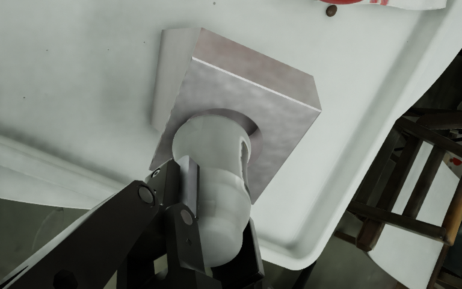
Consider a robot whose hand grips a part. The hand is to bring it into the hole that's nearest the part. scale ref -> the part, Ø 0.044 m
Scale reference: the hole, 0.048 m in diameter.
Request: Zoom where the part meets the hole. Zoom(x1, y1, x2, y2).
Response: zoom(100, 9, 380, 289)
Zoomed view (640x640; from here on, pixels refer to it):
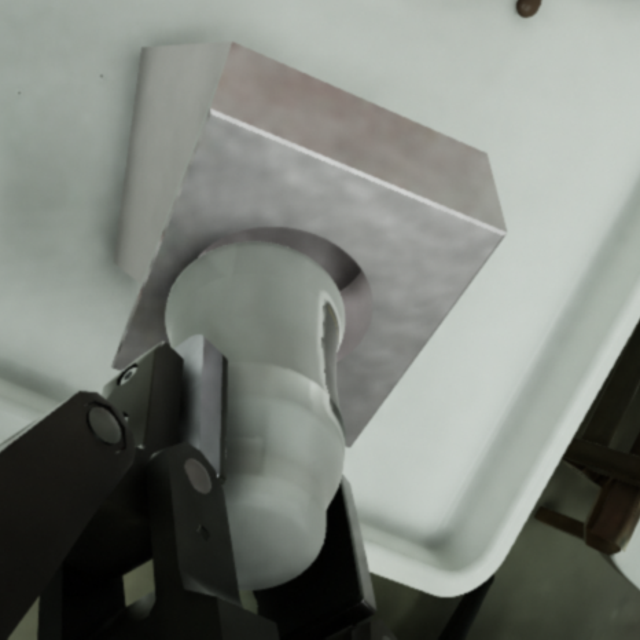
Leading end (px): [255, 318]
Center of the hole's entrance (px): [277, 306]
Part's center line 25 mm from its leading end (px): [252, 382]
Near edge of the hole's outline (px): [290, 227]
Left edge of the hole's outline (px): [183, 292]
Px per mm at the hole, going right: 4.0
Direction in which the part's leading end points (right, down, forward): [-0.02, -0.55, 0.83]
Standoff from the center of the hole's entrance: 6 mm
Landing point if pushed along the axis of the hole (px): [258, 304]
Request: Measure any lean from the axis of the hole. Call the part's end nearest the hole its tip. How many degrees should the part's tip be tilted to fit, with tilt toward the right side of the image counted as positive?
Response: 3.7°
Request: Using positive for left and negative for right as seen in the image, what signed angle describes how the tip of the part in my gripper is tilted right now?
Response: 3.7°
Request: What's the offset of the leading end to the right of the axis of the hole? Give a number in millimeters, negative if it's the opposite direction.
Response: -5
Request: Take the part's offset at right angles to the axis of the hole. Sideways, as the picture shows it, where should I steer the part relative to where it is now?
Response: Further right
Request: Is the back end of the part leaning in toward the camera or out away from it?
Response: toward
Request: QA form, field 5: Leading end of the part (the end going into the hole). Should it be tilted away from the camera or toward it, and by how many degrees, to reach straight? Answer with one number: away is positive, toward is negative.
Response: -6.4°
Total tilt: 7.4°
